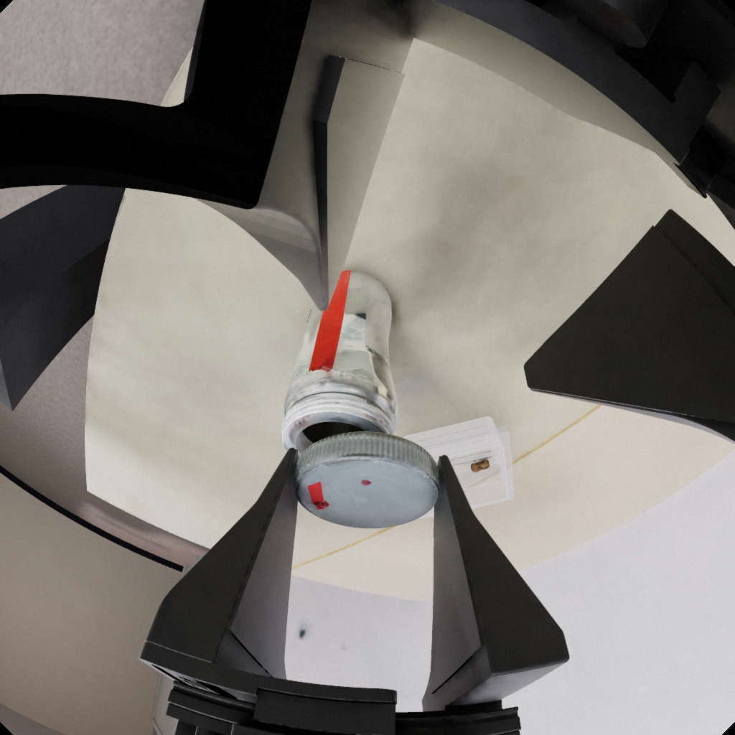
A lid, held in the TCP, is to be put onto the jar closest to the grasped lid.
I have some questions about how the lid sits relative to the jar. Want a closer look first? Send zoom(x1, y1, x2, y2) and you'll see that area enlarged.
zoom(190, 280, 520, 610)
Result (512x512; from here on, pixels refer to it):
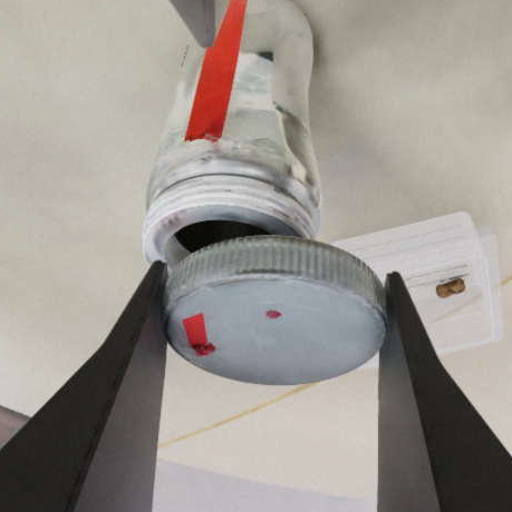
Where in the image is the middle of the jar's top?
(226, 260)
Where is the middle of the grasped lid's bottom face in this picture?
(275, 303)
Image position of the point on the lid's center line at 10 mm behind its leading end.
(273, 339)
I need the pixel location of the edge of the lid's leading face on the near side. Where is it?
(284, 233)
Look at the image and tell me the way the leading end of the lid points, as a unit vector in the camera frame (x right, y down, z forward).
[0.03, -0.63, 0.77]
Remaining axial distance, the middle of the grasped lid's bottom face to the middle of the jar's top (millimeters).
14.2 mm
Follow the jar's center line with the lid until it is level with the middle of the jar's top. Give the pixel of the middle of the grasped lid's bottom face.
(276, 256)
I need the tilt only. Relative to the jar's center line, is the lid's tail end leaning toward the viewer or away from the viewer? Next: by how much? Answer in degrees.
1° toward
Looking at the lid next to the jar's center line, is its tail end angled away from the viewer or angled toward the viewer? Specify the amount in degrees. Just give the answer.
1° toward
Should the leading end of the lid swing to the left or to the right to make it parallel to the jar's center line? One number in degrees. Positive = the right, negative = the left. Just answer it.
0
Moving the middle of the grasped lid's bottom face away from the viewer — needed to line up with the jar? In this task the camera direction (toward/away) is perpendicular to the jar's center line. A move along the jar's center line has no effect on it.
yes
